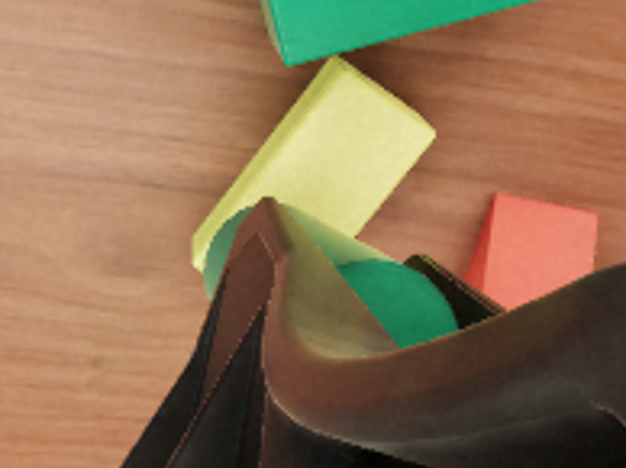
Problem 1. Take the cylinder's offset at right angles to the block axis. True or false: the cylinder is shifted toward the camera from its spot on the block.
False

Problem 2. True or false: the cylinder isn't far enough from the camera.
False

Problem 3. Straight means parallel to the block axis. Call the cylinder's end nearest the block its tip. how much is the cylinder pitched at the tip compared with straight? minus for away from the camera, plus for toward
-13.2°

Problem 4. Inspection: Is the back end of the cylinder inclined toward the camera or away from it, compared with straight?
The back end is inclined 13.2° toward the camera.

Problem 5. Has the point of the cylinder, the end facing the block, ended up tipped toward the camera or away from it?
Away from it

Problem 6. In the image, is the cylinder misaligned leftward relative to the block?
Yes

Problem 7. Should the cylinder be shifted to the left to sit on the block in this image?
No

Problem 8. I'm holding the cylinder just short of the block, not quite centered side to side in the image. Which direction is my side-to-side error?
Leftward.

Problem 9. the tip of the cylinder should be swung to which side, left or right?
right
